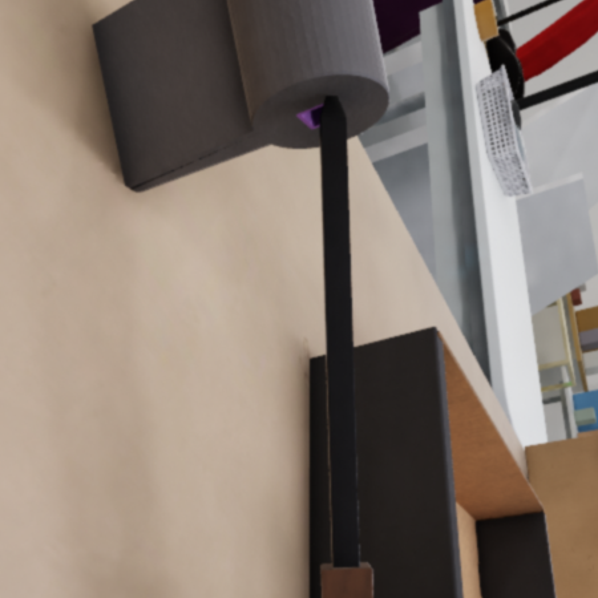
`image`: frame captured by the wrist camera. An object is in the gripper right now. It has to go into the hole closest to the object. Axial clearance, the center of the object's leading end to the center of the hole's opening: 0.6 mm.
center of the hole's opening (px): (321, 115)
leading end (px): (331, 98)
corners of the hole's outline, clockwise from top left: (300, 115), (329, 103), (341, 115), (313, 127)
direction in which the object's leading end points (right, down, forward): [-0.03, -1.00, 0.03]
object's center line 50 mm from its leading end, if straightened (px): (373, 316)
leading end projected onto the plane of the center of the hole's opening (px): (331, 95)
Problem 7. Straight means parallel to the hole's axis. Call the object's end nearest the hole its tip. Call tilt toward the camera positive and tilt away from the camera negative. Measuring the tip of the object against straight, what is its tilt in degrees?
-5°
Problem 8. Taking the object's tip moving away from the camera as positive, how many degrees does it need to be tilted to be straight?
-5°
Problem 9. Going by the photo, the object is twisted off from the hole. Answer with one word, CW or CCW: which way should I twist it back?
CCW
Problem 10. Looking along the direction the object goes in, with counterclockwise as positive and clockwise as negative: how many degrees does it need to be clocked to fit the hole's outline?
25°
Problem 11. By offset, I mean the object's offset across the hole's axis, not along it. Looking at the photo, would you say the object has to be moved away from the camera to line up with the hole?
Yes
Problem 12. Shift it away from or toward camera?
Away
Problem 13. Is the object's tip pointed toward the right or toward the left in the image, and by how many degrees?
Toward the right, 9°
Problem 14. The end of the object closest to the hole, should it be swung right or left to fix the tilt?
It should be swung left.
